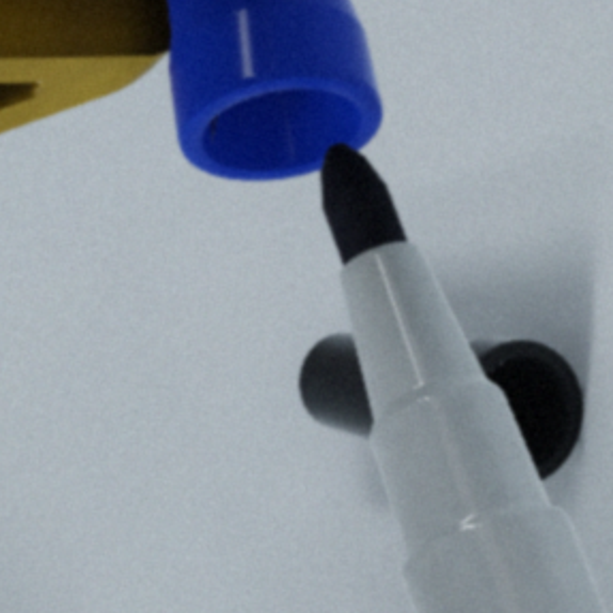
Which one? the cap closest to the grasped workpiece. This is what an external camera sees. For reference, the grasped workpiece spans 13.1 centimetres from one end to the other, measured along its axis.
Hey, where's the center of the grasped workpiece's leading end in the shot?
[335, 146]
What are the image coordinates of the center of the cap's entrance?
[281, 131]
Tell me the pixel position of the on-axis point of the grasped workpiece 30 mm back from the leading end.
[488, 555]
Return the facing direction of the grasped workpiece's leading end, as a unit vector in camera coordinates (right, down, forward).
[-0.34, -0.88, 0.34]
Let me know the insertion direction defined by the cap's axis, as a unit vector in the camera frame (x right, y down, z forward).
[-0.18, -0.87, 0.46]
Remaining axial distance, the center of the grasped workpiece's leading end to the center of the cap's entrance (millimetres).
2.8 mm
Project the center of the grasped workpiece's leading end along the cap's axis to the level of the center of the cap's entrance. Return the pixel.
[328, 109]
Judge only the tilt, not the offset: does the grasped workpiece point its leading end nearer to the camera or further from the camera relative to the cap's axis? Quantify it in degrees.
Nearer, 7 degrees
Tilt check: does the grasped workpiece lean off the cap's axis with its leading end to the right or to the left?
Left
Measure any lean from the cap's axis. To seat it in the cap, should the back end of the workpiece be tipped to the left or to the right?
left
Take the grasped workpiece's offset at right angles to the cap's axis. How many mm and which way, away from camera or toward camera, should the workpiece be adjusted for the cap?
1.8 mm away from the camera.
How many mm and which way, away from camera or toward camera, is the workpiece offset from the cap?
1.8 mm toward the camera.
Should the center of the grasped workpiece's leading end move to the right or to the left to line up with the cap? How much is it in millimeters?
Left, 3.3 mm
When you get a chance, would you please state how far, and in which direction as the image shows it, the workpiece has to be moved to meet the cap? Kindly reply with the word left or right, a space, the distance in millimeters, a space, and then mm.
left 3.3 mm
